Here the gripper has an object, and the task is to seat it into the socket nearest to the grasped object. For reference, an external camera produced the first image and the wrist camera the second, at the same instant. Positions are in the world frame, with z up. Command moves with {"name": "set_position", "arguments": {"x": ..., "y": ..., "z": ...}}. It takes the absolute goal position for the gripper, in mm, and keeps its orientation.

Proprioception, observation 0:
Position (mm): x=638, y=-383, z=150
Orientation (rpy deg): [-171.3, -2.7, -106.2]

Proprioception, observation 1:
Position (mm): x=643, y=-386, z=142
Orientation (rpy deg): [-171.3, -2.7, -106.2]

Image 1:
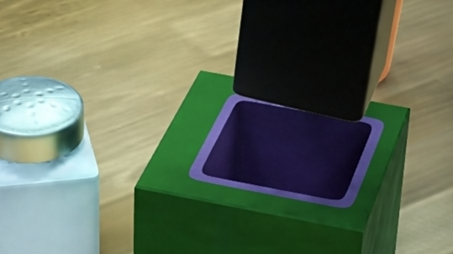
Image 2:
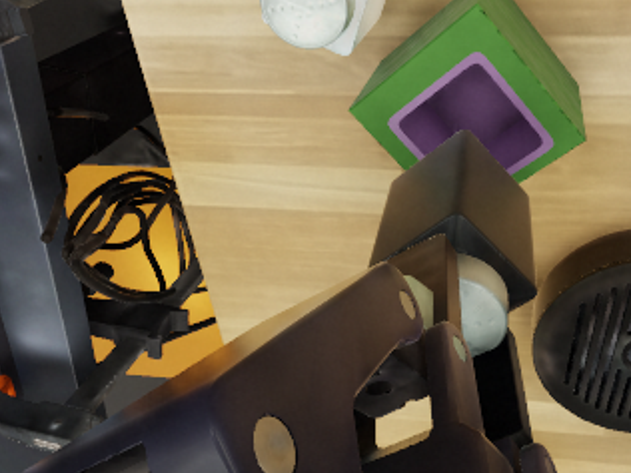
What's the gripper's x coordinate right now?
643 mm
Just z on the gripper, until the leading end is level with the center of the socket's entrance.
{"name": "set_position", "arguments": {"x": 643, "y": -386, "z": 114}}
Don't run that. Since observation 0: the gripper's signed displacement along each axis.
x=5, y=-3, z=-8
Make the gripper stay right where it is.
{"name": "set_position", "arguments": {"x": 643, "y": -386, "z": 142}}
